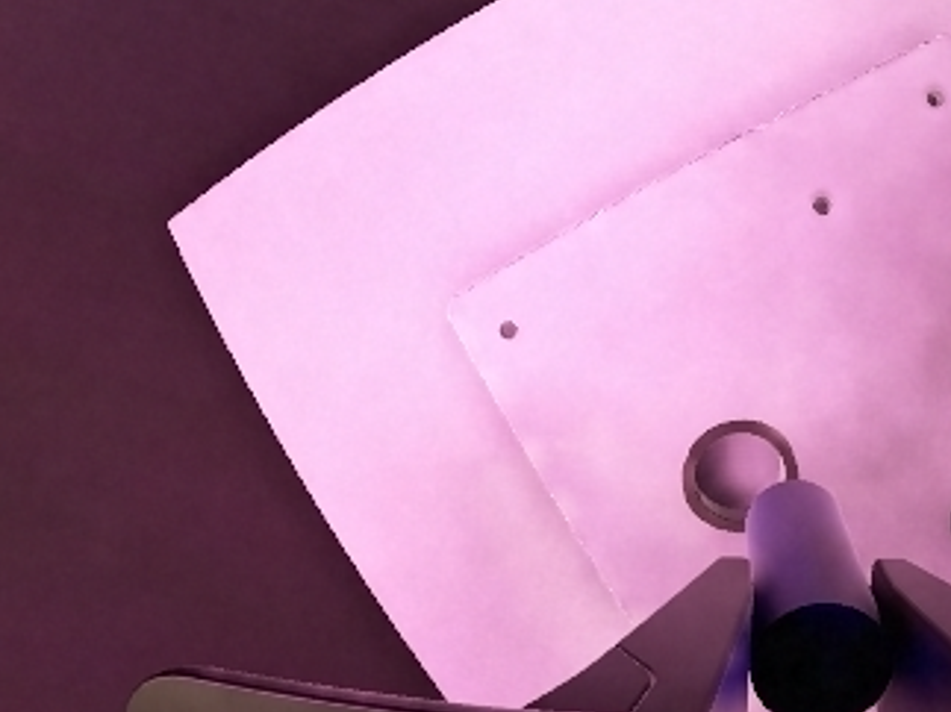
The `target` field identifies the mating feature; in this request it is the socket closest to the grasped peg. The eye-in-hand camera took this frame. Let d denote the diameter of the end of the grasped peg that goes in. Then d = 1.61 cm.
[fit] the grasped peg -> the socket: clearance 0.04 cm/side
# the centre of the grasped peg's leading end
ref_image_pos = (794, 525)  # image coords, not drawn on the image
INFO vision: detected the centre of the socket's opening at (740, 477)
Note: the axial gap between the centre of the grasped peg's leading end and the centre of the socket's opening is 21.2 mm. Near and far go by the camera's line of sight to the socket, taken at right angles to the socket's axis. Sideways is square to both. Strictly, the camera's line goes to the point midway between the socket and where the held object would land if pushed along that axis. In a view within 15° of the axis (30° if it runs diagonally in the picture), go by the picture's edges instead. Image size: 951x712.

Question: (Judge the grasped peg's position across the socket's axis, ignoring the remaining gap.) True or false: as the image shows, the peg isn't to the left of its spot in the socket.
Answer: True
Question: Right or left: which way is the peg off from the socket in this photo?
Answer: It's off to the right.
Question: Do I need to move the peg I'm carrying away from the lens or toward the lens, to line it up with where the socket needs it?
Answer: I need to move it toward the lens.
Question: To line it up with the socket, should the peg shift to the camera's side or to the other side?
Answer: the camera's side
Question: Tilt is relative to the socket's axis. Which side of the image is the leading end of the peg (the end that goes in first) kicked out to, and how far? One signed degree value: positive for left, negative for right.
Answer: -4.3°
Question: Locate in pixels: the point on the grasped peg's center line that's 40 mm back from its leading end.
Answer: (816, 633)
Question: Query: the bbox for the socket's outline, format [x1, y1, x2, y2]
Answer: [694, 433, 785, 520]
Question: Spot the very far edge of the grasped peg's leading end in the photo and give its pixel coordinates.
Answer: (810, 567)
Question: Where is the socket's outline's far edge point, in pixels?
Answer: (756, 518)
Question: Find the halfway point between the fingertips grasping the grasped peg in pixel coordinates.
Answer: (798, 597)
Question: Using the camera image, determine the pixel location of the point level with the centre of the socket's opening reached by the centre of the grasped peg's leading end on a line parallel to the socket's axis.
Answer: (778, 490)
